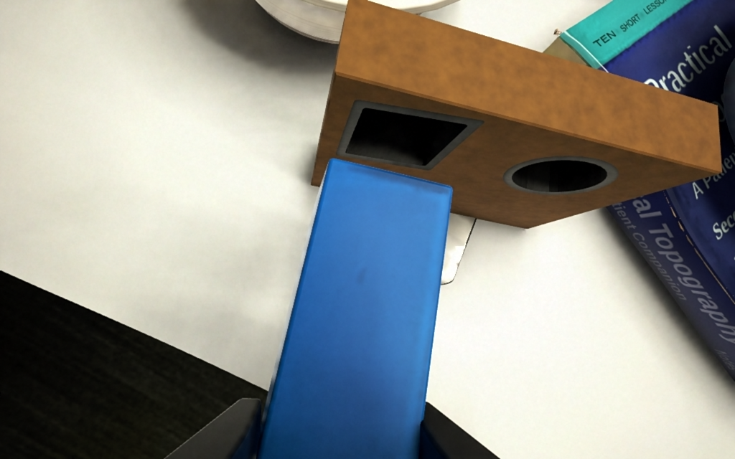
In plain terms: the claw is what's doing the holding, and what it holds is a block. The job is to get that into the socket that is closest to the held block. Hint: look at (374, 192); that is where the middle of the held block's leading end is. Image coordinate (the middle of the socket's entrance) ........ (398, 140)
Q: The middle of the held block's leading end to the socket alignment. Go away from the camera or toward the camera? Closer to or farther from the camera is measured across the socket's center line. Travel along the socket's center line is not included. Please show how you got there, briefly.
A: Leading end at (374, 192), socket at (398, 140)
Gap along the axis ≈ 25.3 mm
Pushed straight in, it lands at (386, 108)
Its miss has a component of 30.5 px toward the camera
Scale that way ≈ 1.6 px/mm
Offset = 30.5 / 1.6 = 19.1 mm
=> away

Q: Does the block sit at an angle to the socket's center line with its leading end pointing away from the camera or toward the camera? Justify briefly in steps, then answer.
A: Leading end at (374, 192)
50 mm back along its center line: (333, 391)
If it were straight, that would be at (346, 390)
The difference has a component of 3.9 px toward the camera
At about 0.96 px/mm, that's 3.9 / 0.96 = 4.1 mm
Its rear end leans asin(4.1 / 50) = 5° that way, so its leading end points away from the camera
=> away
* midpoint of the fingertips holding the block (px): (327, 423)
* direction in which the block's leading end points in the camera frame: [0.19, -0.94, 0.29]
